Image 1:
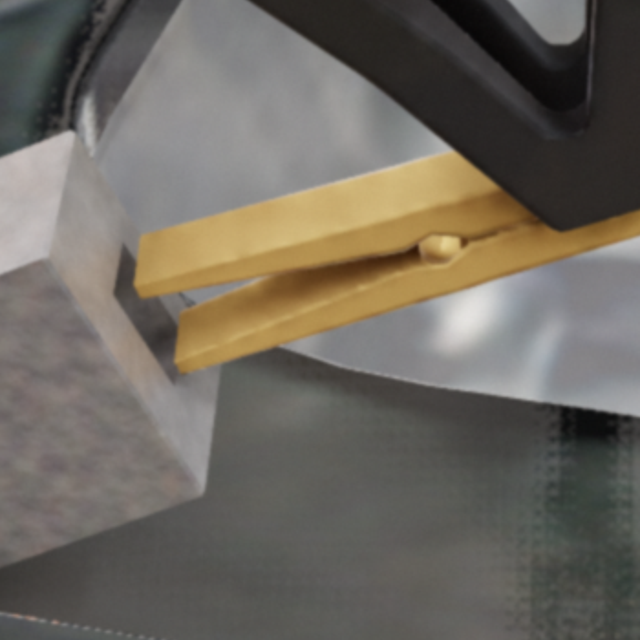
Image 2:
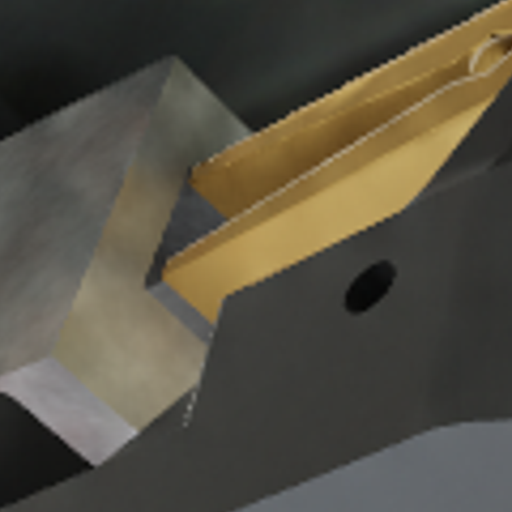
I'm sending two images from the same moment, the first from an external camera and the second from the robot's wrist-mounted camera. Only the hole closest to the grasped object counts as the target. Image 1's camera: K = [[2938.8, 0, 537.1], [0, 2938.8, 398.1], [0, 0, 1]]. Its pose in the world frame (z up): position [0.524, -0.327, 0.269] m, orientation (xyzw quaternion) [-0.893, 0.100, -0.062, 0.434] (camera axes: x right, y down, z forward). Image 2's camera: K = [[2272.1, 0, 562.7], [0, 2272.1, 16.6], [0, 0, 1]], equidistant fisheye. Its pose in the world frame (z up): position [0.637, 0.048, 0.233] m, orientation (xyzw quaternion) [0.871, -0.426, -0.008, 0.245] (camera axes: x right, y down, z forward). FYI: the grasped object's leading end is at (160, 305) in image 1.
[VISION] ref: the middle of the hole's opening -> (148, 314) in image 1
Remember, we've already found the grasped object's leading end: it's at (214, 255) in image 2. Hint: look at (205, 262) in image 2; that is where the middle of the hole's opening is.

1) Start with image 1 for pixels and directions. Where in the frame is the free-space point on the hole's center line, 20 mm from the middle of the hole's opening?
(290, 261)
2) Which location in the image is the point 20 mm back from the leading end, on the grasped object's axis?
(309, 262)
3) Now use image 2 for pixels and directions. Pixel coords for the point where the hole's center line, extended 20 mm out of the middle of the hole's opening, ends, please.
(363, 196)
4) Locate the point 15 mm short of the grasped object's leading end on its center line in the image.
(333, 193)
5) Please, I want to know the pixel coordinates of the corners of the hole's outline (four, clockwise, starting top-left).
(190, 165), (264, 239), (222, 360), (142, 286)
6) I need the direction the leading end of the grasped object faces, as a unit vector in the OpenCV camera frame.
[-0.80, 0.43, 0.42]
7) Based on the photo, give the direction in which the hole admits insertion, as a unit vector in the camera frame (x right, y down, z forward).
[-0.80, 0.36, 0.49]
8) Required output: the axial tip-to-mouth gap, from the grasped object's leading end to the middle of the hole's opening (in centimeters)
0.2
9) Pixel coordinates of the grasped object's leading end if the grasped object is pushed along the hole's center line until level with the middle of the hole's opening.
(200, 260)
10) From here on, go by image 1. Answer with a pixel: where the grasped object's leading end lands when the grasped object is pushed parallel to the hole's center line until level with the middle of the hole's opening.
(148, 310)
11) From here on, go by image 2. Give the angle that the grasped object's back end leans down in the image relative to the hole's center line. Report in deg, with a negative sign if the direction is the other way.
-4
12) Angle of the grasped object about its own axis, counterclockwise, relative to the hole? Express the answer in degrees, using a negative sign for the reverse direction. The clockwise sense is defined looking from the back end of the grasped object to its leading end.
1
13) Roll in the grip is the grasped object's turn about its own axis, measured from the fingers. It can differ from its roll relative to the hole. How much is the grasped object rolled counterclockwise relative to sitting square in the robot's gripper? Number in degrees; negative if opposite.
2
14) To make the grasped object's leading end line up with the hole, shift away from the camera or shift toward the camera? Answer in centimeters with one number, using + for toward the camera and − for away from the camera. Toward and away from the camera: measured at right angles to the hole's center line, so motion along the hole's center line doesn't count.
-0.1
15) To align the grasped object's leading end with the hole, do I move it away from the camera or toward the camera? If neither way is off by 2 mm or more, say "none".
none
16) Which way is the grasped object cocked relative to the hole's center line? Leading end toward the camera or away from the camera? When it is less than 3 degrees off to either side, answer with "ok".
Toward
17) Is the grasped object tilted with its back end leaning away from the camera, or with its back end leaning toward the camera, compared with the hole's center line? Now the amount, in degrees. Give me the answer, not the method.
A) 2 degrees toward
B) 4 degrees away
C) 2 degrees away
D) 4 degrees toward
B
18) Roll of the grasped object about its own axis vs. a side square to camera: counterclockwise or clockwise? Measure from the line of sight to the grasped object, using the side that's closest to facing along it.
Counterclockwise
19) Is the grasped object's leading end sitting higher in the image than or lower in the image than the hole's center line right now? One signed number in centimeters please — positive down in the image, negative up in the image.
0.0
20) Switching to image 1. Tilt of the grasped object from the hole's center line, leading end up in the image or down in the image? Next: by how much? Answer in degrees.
4 degrees up
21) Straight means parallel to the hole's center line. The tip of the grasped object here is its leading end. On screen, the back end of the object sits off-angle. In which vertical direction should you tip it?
Up
